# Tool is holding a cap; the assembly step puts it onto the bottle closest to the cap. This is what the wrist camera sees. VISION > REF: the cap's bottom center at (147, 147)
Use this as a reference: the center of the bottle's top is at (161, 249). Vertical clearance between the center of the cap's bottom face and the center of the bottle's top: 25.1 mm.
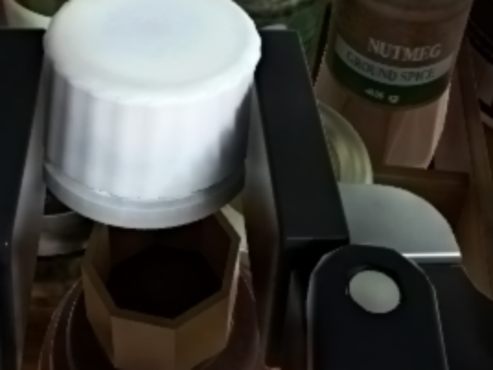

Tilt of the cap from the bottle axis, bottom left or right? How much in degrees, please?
Left, 4 deg
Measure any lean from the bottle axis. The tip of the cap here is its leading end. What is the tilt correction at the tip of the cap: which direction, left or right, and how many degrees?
Right, 4°
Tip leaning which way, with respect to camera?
Toward the camera.
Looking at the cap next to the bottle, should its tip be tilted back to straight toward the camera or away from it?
Its tip should be tilted back away from the camera.
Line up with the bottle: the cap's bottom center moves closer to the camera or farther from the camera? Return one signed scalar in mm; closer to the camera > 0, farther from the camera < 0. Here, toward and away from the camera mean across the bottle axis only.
0.7
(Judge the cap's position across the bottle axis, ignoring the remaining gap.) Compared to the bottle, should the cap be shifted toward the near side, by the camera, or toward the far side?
Toward the near side, 0.7 mm.
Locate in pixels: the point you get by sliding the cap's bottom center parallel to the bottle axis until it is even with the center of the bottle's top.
(150, 246)
